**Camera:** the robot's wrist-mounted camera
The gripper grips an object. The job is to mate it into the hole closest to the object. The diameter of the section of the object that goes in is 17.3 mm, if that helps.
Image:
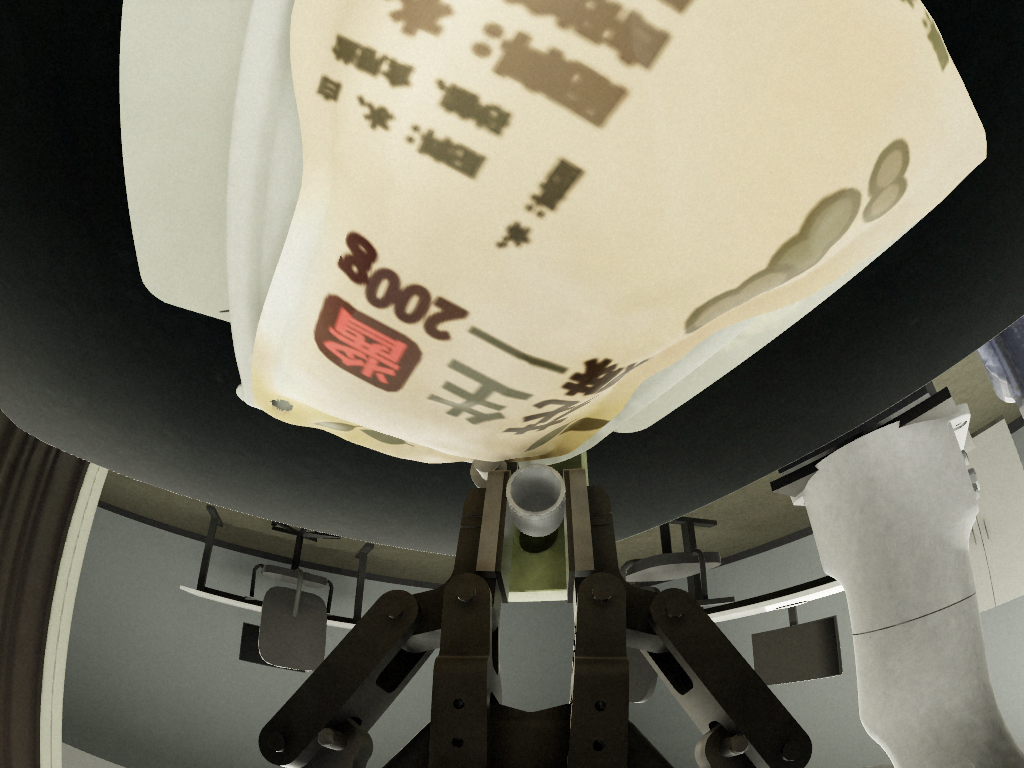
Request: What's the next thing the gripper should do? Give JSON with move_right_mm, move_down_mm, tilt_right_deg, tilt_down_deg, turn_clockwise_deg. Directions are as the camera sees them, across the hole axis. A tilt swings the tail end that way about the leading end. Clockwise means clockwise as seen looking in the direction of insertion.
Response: {"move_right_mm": -6.6, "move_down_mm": -2.8, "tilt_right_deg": -8, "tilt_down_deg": 6, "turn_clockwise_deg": 0}
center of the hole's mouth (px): (535, 530)
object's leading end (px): (538, 514)
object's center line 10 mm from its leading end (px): (536, 501)
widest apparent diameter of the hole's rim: 46 px
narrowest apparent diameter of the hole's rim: 43 px
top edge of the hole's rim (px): (535, 509)
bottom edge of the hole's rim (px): (535, 553)
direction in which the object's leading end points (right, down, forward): [0.09, 0.64, 0.76]
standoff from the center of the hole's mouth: 30.2 mm
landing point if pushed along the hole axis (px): (552, 536)
